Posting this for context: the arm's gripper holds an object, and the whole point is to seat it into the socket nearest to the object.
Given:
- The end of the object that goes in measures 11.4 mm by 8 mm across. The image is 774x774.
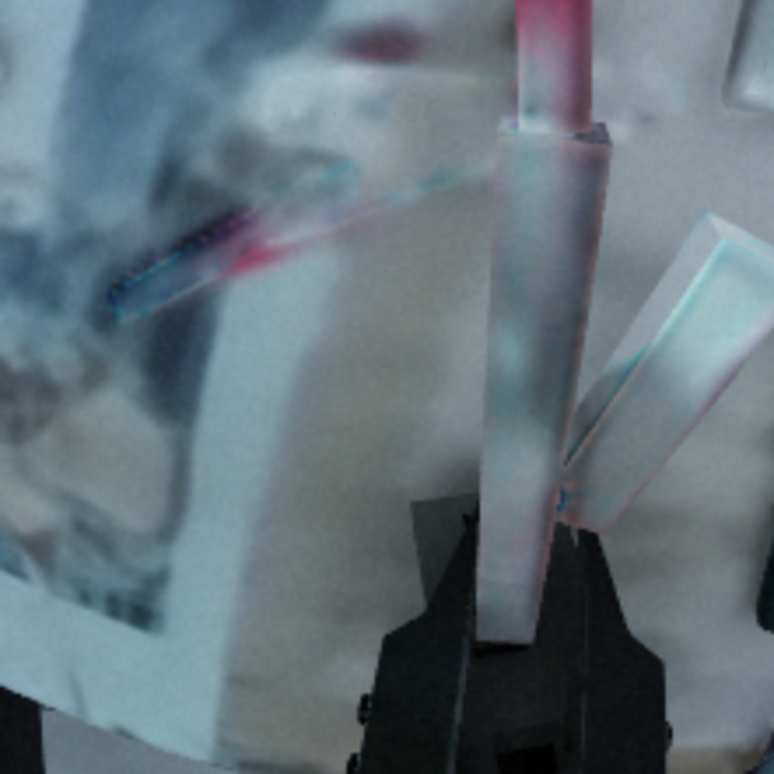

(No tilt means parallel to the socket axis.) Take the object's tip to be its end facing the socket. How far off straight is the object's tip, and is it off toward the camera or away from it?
7°, toward the camera
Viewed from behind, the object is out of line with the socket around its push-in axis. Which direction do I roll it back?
Counterclockwise
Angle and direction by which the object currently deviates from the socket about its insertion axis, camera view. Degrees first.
14° clockwise
